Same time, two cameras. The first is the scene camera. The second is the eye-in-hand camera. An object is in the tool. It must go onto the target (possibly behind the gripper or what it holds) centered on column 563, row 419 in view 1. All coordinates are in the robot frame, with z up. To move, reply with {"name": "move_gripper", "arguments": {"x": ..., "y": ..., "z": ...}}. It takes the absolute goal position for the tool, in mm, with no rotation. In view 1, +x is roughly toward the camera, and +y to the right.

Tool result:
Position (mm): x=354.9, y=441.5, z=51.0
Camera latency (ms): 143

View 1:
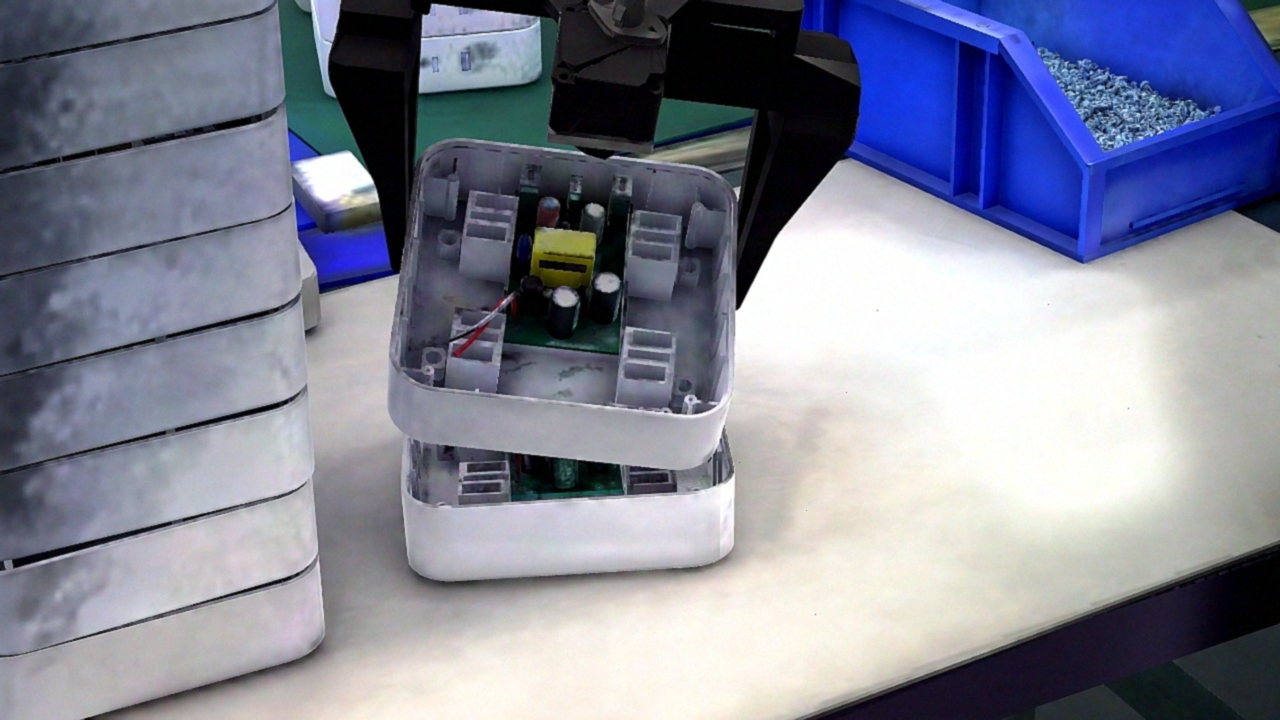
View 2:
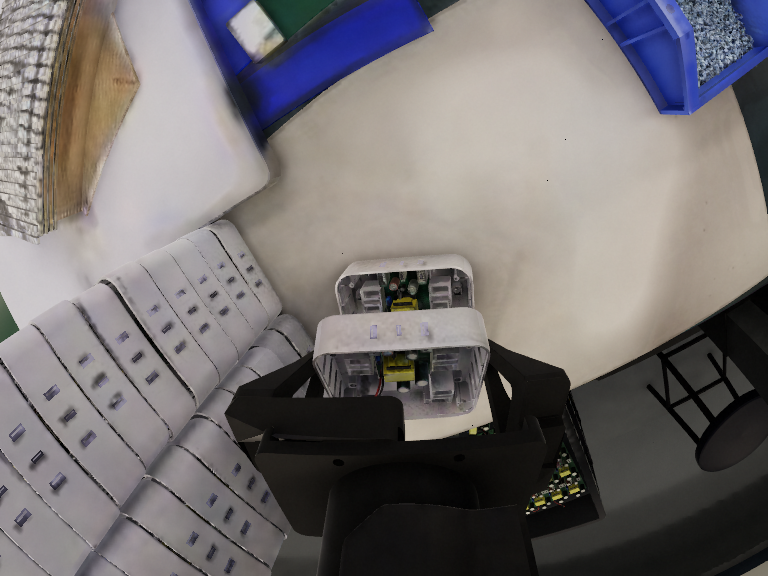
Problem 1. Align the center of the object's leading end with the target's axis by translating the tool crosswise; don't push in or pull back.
{"name": "move_gripper", "arguments": {"x": 355.1, "y": 440.7, "z": 51.0}}
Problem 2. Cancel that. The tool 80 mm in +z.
{"name": "move_gripper", "arguments": {"x": 354.9, "y": 441.5, "z": 131.0}}
